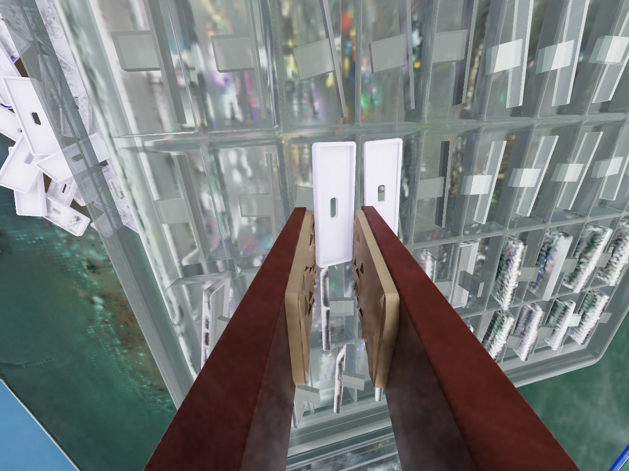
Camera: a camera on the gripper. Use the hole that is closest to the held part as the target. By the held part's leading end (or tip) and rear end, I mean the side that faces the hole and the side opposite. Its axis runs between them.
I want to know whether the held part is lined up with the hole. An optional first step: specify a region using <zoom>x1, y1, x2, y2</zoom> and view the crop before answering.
<zoom>200, 100, 410, 310</zoom>
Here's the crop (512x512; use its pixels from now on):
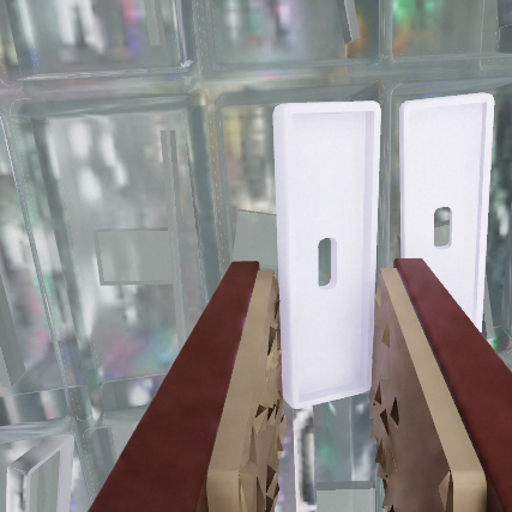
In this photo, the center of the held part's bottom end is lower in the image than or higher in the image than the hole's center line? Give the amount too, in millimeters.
0 mm
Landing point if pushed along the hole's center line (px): (303, 246)
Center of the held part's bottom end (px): (321, 261)
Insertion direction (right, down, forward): [-0.21, -0.35, 0.92]
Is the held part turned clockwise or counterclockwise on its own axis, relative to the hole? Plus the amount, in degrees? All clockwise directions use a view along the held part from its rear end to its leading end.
1.4° clockwise
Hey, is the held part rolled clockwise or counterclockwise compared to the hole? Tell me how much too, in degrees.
1.4° clockwise
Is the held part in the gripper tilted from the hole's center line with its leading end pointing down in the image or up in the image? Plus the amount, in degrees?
0.0°
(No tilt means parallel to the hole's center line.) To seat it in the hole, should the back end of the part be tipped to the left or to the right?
left
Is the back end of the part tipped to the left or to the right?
right
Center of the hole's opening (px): (306, 249)
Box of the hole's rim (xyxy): [214, 83, 379, 392]
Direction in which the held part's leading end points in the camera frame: [-0.39, -0.32, 0.86]
